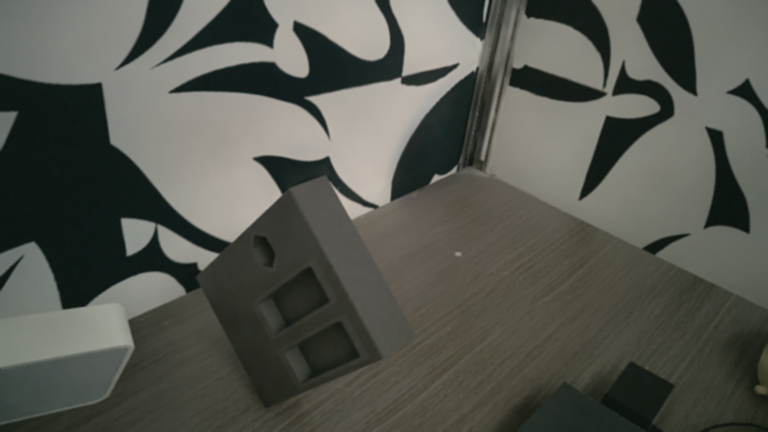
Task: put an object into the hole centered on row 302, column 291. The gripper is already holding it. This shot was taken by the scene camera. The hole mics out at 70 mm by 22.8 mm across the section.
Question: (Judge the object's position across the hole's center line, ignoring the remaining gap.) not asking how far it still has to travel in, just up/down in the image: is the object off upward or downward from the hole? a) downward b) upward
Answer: b
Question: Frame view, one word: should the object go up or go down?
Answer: down
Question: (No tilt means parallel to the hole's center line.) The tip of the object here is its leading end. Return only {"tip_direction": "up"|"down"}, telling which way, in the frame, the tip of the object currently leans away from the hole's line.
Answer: {"tip_direction": "down"}
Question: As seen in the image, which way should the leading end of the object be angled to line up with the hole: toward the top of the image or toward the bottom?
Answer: top
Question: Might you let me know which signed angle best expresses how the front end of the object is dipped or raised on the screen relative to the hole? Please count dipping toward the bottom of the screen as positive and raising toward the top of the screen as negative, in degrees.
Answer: +15.7°
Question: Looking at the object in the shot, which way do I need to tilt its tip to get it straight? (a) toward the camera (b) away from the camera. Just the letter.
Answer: b
